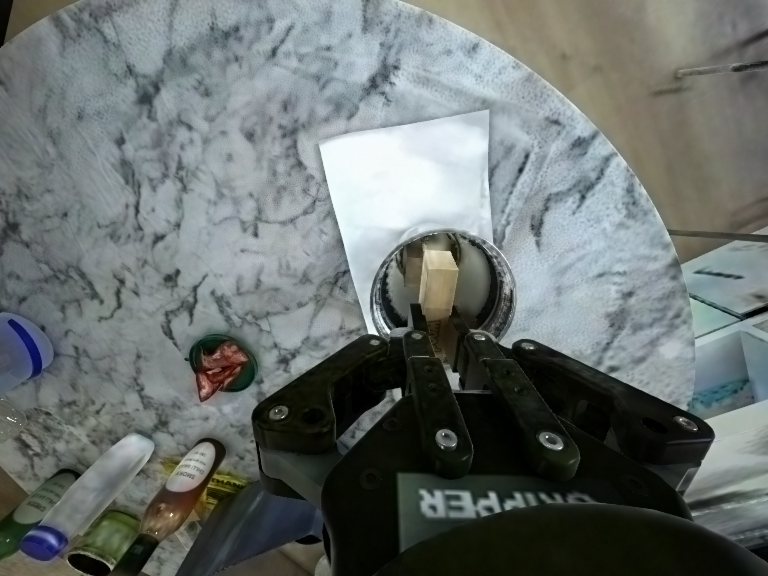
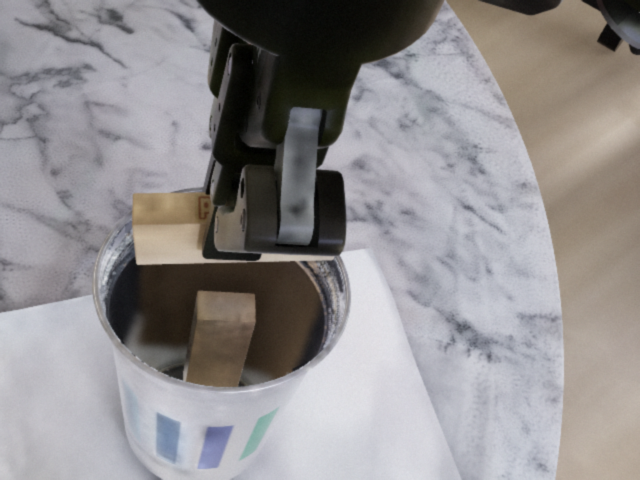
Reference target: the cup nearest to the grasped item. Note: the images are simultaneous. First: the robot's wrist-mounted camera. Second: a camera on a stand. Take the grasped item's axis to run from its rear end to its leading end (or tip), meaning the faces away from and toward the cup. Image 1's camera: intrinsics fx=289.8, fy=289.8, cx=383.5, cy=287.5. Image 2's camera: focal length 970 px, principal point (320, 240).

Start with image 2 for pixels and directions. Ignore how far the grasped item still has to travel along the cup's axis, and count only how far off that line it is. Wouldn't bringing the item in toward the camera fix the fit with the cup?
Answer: Yes
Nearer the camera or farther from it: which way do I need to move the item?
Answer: Nearer the camera.
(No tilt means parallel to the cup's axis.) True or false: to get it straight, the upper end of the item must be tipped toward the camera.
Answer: False
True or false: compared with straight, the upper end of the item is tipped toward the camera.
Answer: True
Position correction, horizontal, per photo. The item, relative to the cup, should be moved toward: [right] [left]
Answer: Left
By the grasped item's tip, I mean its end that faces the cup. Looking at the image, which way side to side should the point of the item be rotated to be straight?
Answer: Left
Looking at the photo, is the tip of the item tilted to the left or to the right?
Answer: To the right.
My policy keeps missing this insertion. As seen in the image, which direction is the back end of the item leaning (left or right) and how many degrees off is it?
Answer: Left, 6 degrees
